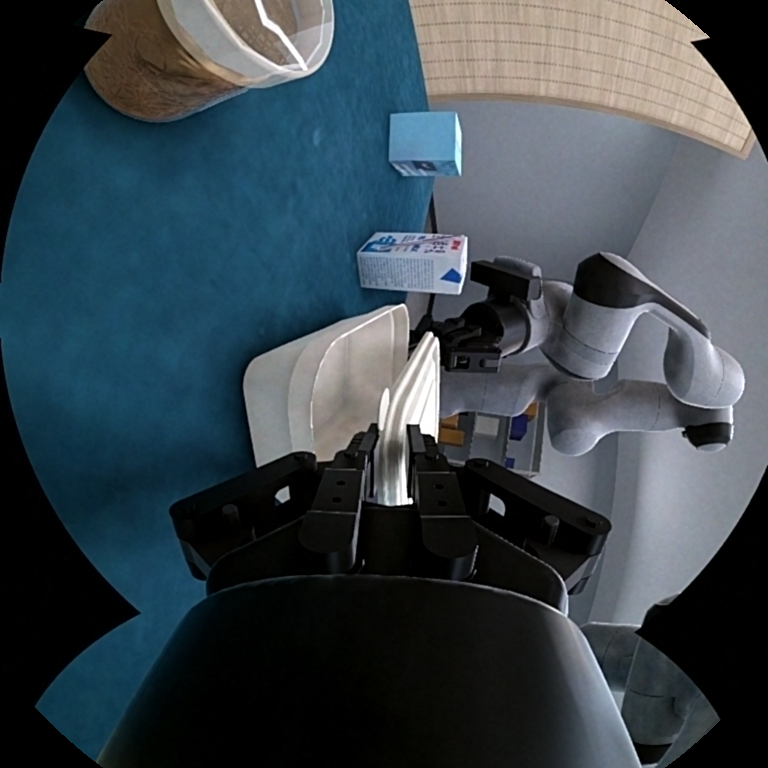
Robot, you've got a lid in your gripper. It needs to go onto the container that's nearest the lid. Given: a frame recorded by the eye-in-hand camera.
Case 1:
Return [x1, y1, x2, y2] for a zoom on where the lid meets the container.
[190, 240, 600, 650]
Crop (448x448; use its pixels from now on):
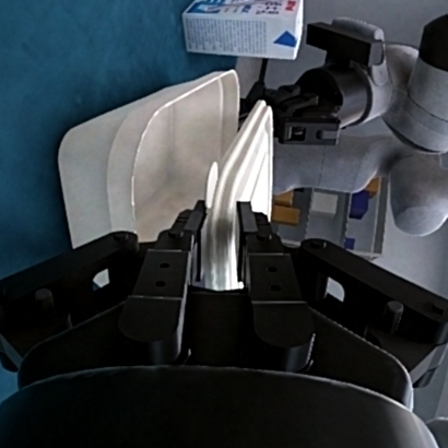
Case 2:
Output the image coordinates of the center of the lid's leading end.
(244, 214)
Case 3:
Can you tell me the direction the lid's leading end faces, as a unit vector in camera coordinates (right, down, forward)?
[-0.96, -0.06, 0.26]
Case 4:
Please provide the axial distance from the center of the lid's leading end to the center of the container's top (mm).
30.4 mm
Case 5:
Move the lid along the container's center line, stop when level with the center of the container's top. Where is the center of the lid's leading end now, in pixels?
(202, 206)
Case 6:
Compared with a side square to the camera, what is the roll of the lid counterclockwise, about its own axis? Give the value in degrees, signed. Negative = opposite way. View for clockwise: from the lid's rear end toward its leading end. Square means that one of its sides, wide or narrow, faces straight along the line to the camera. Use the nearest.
30.7
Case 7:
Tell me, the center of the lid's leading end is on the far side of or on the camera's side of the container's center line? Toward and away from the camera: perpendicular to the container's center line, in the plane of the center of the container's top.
Far side
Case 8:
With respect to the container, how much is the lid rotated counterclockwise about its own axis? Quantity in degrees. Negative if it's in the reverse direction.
-0.3
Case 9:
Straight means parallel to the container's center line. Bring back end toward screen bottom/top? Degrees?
Toward screen bottom, 5.1°
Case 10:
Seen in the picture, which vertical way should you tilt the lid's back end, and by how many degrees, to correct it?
Down, 5.1°
